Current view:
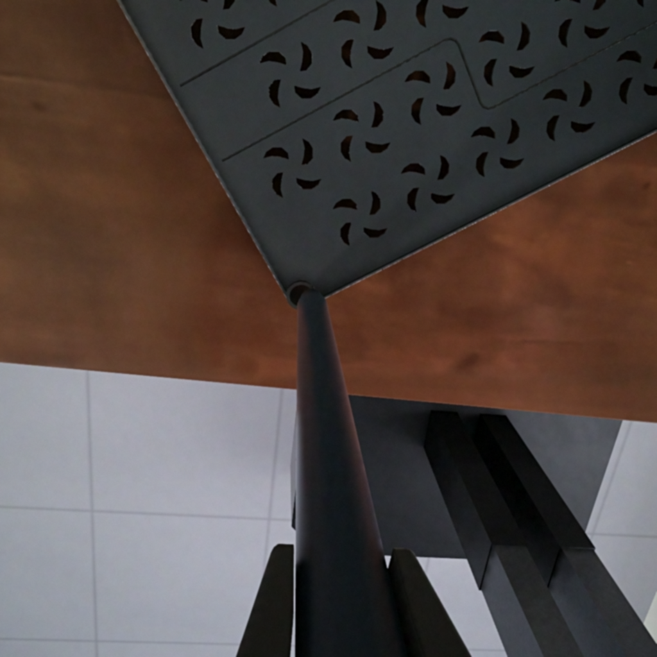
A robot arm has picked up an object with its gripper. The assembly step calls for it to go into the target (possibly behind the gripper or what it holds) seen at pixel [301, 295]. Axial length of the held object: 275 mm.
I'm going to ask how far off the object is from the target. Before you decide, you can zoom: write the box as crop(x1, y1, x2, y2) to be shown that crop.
crop(270, 260, 370, 360)
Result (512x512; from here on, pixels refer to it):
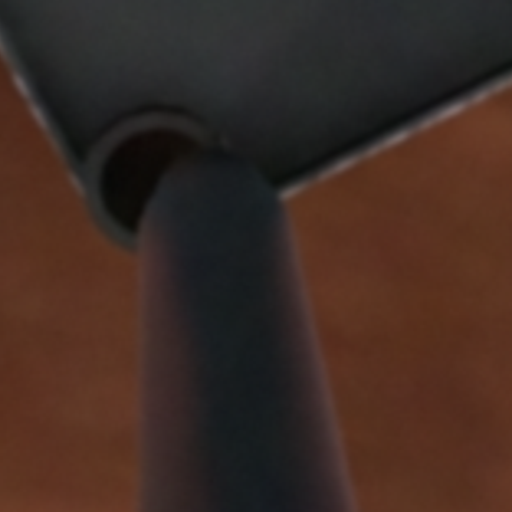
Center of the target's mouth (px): (159, 184)
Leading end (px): (212, 205)
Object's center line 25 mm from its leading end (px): (217, 254)
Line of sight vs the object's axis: 11 degrees
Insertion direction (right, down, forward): [-0.07, -0.37, 0.92]
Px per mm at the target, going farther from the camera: 8.7
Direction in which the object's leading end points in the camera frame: [-0.05, -0.24, 0.97]
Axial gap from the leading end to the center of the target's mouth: 2 mm
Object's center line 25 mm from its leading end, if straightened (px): (223, 287)
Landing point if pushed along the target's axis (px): (211, 199)
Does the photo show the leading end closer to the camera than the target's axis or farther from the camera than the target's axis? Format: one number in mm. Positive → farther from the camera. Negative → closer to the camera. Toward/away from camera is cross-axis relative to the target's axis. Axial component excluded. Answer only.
2
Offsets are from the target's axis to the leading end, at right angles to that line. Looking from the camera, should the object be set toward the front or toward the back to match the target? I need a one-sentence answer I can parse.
It should be set toward the front.
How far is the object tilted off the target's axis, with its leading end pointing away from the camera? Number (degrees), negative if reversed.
8
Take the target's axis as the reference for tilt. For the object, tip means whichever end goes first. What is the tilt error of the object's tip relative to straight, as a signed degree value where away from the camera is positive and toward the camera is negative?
+8°
